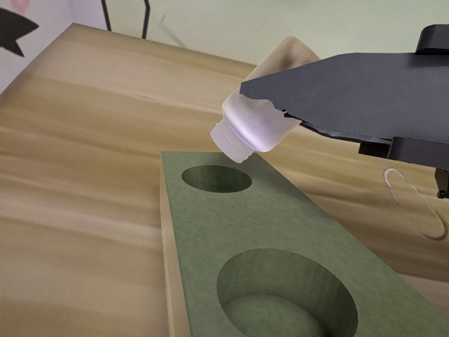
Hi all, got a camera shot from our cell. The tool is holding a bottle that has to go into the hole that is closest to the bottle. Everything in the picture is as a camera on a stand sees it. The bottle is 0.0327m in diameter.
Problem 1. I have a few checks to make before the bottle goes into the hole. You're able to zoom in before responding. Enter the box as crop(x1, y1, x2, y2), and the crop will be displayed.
crop(110, 30, 330, 250)
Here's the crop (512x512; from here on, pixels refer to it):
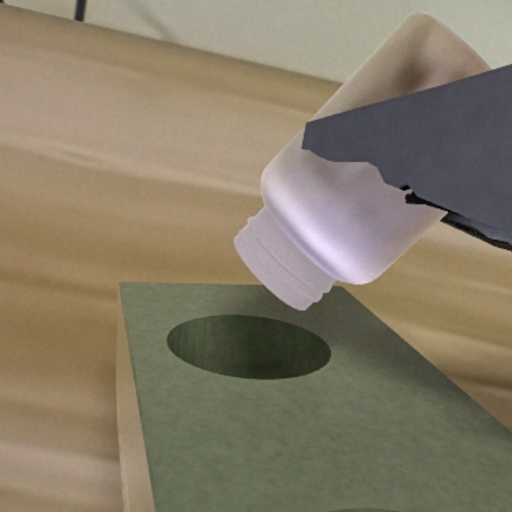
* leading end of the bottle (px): (271, 273)
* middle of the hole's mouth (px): (249, 343)
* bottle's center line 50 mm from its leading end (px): (449, 96)
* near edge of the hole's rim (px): (244, 378)
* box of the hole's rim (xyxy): [167, 314, 330, 379]
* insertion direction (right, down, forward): [-0.10, 0.93, 0.35]
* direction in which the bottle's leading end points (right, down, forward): [-0.69, 0.66, 0.30]
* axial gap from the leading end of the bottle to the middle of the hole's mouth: 16.8 mm
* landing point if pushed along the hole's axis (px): (263, 344)
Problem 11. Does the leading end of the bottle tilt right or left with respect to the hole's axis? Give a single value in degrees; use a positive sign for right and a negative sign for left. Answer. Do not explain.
-37.7
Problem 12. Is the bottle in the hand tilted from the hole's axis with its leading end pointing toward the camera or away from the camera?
away
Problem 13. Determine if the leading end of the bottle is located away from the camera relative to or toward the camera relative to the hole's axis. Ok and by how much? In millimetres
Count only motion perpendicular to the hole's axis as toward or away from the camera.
away, 0.3 mm
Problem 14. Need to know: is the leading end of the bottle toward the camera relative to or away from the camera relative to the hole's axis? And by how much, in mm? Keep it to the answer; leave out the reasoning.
away, 0.3 mm
